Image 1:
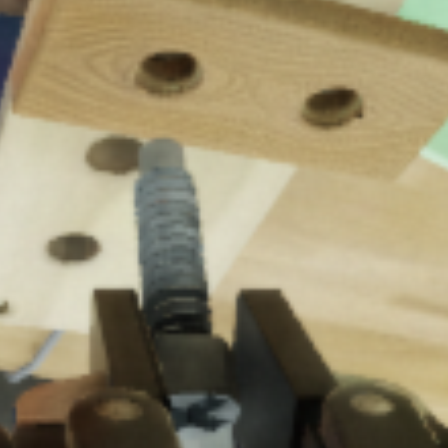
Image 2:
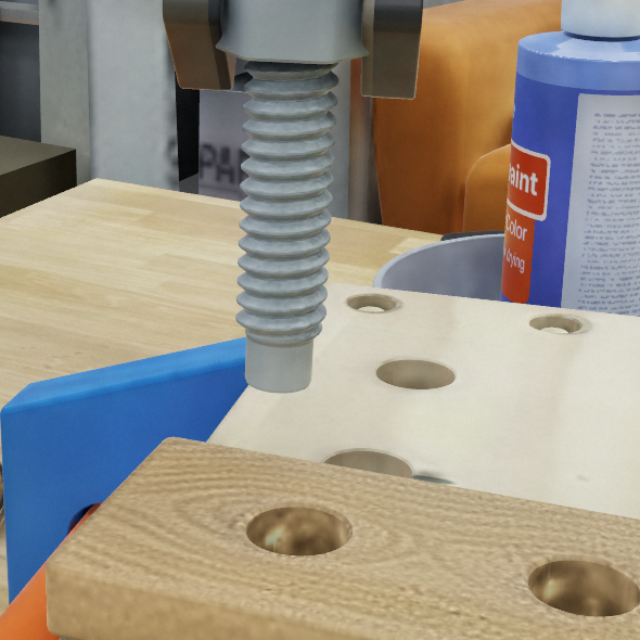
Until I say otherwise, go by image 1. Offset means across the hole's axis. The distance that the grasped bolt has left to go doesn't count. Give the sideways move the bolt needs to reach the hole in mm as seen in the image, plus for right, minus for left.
+3 mm
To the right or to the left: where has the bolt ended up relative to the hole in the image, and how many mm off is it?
To the left, 3 mm
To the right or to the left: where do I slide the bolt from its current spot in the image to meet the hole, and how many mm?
To the right, 3 mm
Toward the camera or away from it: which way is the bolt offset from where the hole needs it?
Toward
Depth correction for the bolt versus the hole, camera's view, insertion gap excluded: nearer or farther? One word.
farther
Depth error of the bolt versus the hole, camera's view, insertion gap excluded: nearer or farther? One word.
nearer
